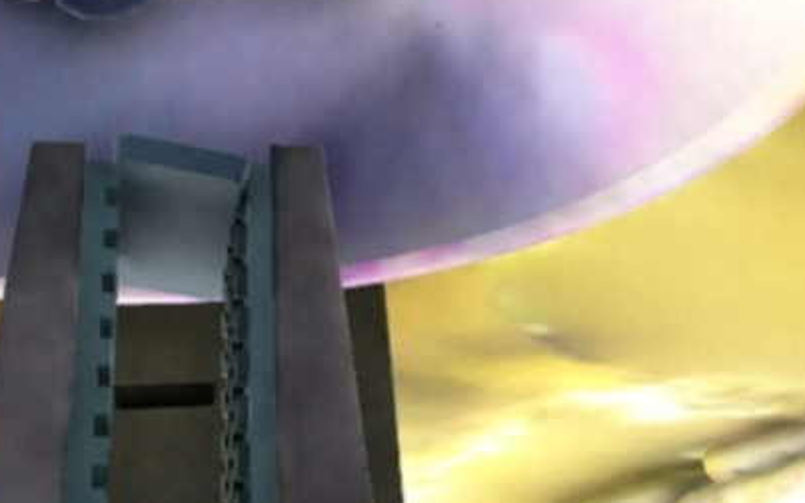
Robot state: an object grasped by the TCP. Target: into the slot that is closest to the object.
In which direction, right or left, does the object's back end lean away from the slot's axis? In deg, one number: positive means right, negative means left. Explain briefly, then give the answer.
Leading end at [167, 284]
30 mm back along its center line: [178, 175]
If it were straight, that would be at [170, 170]
The difference has a component of 8.4 px right
At about 11.31 px/mm, that's 8.4 / 11.31 = 0.7 mm
Its back end leans asin(0.7 / 30) = 1° that way, so its leading end points left
So: 1

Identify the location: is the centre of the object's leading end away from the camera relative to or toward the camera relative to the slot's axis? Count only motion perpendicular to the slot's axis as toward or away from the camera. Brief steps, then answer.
Leading end at [167, 284], slot at [165, 395]
Gap along the axis ≈ 31.9 mm
Pushed straight in, it lands at [165, 370]
Its miss has a component of 25.2 px away from the camera
Scale that way ≈ 7.88 px/mm
Offset = 25.2 / 7.88 = 3.2 mm
So: Away

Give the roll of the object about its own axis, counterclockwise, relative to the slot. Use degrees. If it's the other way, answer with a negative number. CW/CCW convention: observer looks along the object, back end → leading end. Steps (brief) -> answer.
Across its leading end, its midline runs from [113, 273] to [222, 294]
Matched to the slot, that would run from [111, 285] to [223, 282]
So it's rolled about 13° clockwise
So: -13

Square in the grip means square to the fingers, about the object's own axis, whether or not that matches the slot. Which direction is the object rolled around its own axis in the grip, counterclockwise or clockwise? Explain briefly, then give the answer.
Across its leading end, its midline runs from [113, 273] to [222, 294]
Square in the fingers, that would run from [111, 283] to [223, 285]
So it's rolled about 10° clockwise
So: Clockwise

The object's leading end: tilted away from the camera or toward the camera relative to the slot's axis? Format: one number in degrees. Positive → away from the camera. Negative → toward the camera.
1

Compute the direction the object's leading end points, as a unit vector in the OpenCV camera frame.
[-0.14, 0.45, 0.88]

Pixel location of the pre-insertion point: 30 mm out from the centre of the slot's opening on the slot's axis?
[166, 318]

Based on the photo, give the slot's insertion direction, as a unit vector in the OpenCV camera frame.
[-0.12, 0.46, 0.88]
